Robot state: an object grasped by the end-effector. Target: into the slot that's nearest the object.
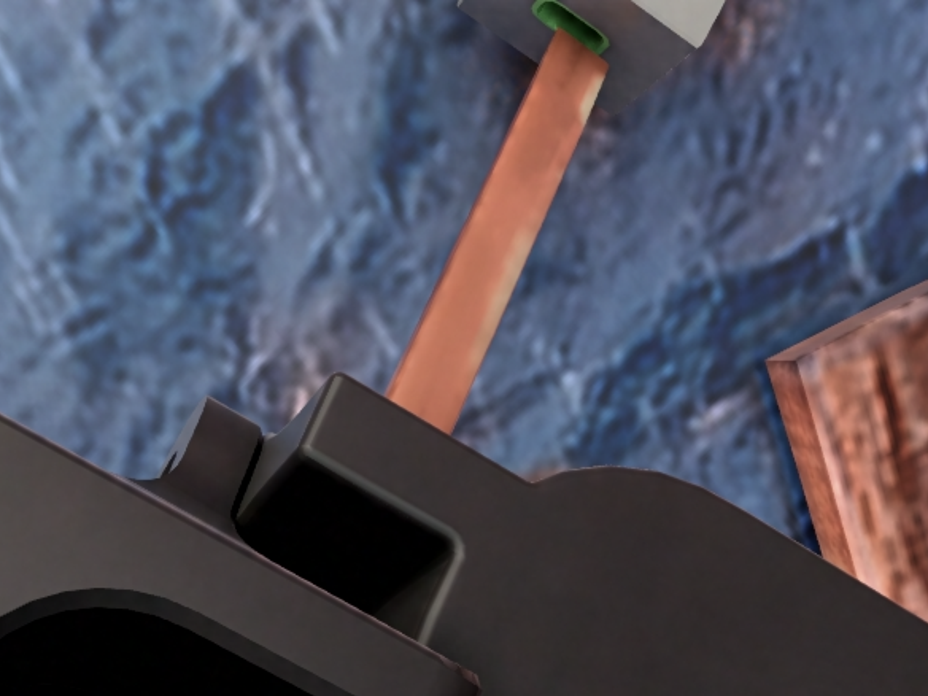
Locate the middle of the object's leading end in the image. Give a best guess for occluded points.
x=583, y=47
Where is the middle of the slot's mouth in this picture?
x=570, y=26
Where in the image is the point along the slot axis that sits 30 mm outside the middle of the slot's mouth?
x=480, y=194
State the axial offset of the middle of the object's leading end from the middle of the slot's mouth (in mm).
2.4 mm
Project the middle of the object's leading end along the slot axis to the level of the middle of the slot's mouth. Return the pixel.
x=590, y=33
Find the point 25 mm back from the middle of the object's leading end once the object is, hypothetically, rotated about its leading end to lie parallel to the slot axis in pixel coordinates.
x=508, y=187
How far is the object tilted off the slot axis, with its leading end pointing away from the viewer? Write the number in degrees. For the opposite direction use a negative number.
14
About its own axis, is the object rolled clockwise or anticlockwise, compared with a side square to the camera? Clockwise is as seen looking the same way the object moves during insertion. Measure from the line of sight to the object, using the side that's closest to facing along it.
Clockwise
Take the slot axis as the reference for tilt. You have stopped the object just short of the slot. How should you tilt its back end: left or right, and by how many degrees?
Left, 2°
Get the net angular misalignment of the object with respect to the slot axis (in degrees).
14°
